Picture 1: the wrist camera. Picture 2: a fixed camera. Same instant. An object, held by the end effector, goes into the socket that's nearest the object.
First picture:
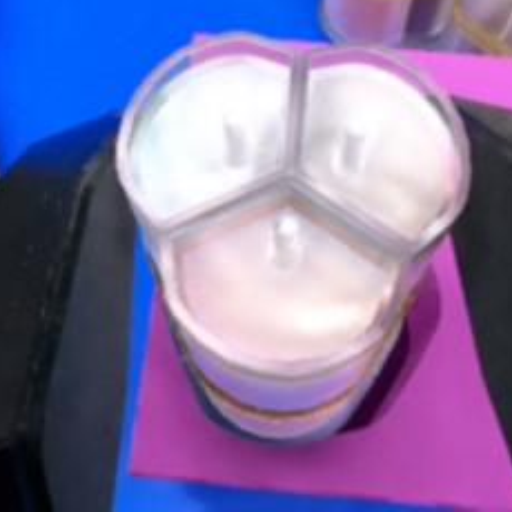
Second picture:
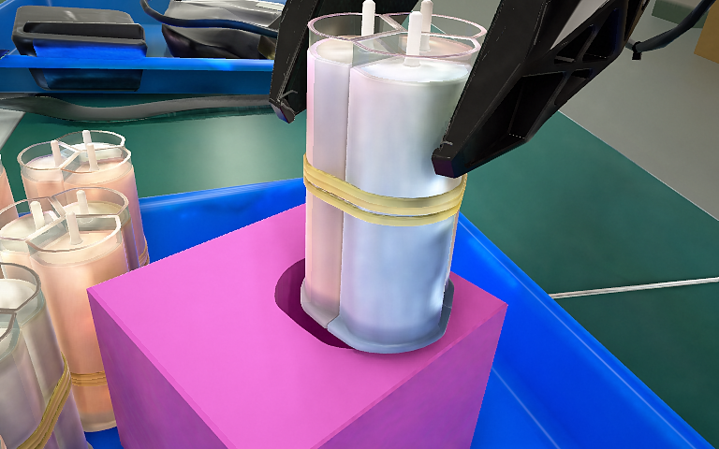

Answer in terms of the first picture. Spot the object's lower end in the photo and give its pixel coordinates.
(281, 312)

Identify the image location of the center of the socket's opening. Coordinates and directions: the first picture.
(321, 301)

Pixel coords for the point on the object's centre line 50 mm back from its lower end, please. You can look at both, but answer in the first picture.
(288, 217)

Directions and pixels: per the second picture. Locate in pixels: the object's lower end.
(379, 297)

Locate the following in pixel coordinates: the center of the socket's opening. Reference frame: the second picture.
(353, 293)

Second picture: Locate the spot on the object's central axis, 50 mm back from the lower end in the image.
(396, 101)

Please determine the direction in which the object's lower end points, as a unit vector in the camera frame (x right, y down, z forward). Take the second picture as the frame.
[-0.05, 0.85, 0.53]

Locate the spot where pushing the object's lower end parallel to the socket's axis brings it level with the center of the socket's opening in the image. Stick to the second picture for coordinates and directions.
(379, 302)

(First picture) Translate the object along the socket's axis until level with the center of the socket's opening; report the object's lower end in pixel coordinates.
(281, 314)

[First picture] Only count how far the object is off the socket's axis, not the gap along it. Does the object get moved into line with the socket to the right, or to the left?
right

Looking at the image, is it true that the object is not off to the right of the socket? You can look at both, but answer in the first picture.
Yes

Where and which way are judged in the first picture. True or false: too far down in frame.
True

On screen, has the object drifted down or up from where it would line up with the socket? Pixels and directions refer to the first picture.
Down

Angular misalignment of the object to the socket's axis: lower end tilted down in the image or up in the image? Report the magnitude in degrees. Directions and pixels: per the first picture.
down, 1°

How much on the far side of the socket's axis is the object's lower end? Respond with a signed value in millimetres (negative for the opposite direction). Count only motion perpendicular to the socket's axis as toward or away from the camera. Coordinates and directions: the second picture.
-2.3

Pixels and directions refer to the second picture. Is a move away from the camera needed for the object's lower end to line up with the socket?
yes
